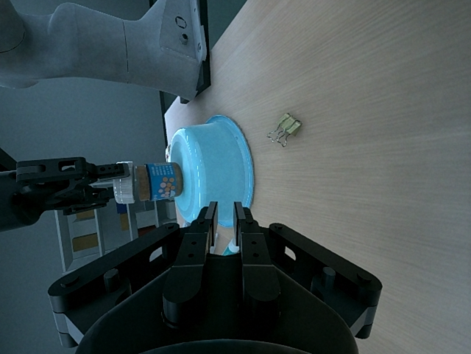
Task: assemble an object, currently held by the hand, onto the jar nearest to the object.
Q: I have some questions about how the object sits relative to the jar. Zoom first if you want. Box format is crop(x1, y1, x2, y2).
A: crop(80, 140, 180, 240)
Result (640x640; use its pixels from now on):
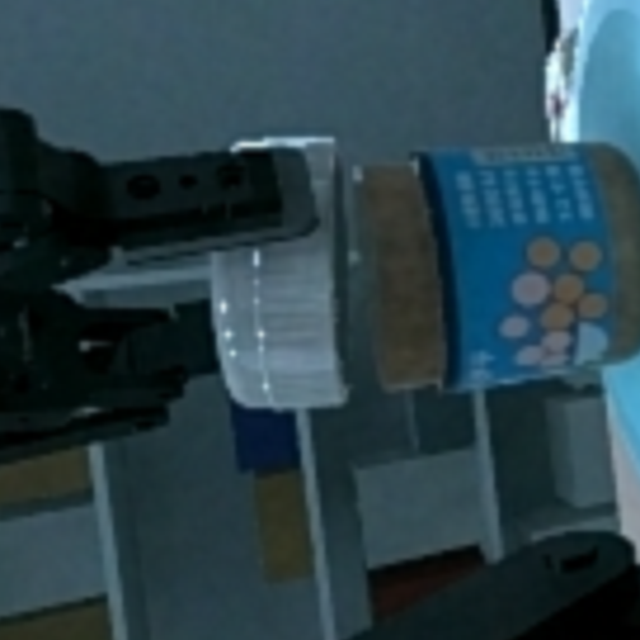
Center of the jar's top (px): [369, 278]
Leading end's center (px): [341, 271]
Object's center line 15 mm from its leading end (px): [275, 274]
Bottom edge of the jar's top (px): [383, 392]
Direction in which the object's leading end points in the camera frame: [0.89, -0.03, 0.46]
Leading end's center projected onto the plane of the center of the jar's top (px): [369, 268]
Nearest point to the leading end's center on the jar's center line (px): [342, 281]
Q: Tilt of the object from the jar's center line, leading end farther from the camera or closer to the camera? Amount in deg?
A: 6 deg closer
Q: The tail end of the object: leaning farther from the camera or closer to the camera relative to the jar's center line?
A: Farther
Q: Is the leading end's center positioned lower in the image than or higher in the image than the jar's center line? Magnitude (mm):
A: 2.8 mm higher
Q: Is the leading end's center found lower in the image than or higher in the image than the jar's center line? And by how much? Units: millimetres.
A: 2.8 mm higher
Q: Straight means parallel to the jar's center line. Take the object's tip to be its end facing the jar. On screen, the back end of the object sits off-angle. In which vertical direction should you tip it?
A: Down
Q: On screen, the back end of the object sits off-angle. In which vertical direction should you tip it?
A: Down
